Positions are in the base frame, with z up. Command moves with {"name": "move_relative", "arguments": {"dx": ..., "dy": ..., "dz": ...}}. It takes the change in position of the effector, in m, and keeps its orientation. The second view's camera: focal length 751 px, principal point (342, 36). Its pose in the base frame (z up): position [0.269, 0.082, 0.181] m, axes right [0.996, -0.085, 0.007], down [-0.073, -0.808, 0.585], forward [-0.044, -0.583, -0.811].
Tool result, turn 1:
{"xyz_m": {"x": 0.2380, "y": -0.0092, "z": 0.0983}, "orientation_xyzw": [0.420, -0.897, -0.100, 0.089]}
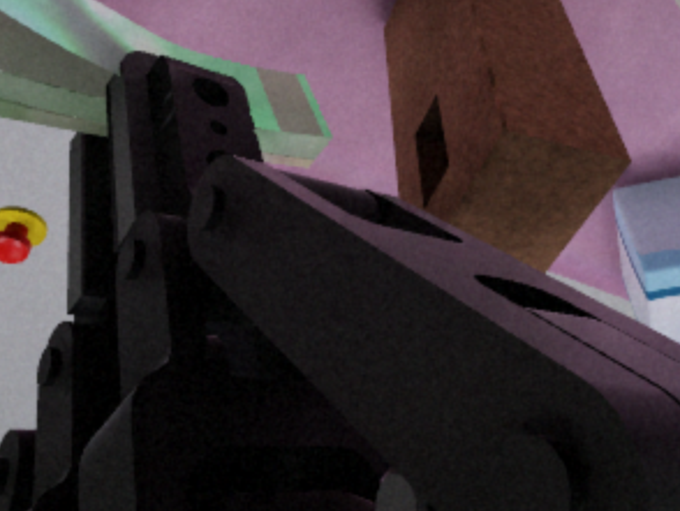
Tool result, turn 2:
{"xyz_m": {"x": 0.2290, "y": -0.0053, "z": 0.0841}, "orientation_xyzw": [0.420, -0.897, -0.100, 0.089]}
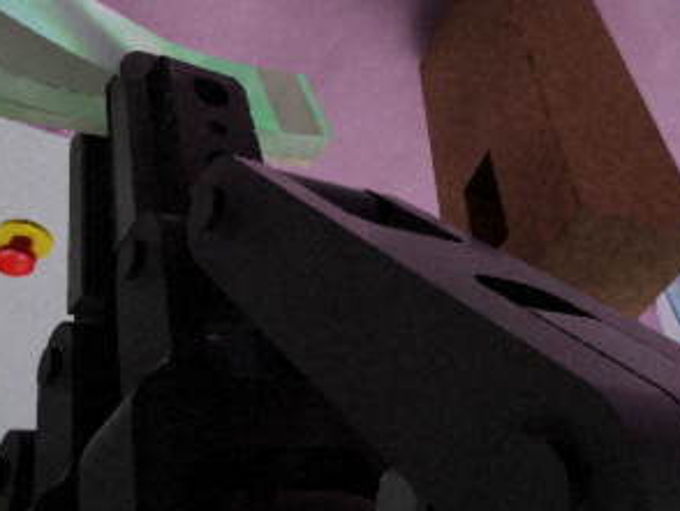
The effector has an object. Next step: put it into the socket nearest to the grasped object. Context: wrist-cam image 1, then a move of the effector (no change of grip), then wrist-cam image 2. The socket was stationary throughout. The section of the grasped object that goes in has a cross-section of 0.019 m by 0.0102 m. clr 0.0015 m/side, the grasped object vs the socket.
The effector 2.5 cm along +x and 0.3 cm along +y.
{"name": "move_relative", "arguments": {"dx": 0.0250, "dy": 0.0030, "dz": 0.0000}}

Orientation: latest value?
[0.420, -0.897, -0.100, 0.089]

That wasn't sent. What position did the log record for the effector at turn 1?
{"x": 0.2380, "y": -0.0092, "z": 0.0983}

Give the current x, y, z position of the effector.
{"x": 0.2290, "y": -0.0053, "z": 0.0841}
